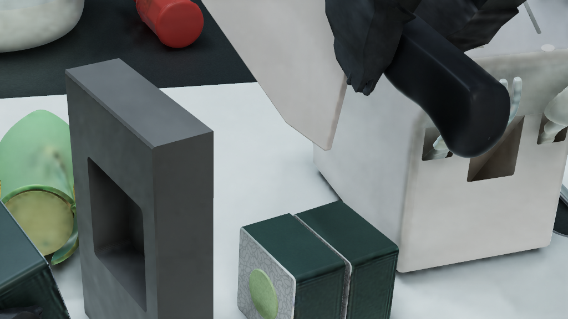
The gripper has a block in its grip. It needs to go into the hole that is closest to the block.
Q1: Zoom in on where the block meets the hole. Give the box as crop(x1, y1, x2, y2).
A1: crop(0, 69, 250, 319)
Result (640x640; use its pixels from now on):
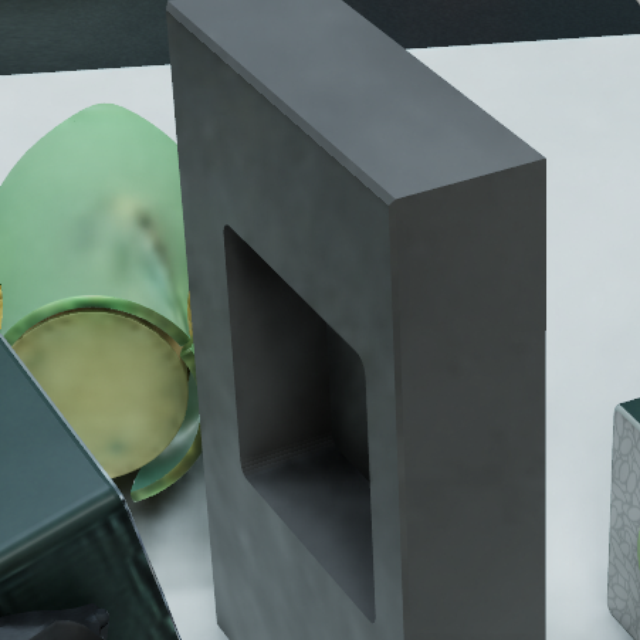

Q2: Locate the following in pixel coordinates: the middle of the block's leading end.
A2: (99, 493)

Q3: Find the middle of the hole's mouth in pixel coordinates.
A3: (298, 420)

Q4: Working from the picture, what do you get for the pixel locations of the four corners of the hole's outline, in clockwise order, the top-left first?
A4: (222, 219), (364, 360), (376, 628), (241, 473)

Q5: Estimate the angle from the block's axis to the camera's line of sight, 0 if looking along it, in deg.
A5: 83°

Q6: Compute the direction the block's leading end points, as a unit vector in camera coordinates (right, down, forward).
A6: [0.79, -0.48, 0.38]

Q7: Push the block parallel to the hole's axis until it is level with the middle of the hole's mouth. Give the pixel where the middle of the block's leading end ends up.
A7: (287, 432)

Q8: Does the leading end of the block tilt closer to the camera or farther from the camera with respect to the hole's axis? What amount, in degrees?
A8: Closer, 8°

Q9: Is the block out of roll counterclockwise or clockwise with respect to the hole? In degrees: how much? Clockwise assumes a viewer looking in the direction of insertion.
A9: Clockwise, 9°

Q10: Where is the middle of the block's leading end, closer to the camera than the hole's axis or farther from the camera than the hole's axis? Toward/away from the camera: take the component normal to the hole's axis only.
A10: Farther

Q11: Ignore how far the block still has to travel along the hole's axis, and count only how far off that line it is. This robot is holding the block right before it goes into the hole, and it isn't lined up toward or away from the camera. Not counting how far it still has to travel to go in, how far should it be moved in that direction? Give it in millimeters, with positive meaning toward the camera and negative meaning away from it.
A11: +5 mm

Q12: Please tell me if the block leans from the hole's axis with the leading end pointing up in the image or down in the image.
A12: Up

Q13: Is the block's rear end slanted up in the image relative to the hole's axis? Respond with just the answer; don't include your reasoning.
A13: No
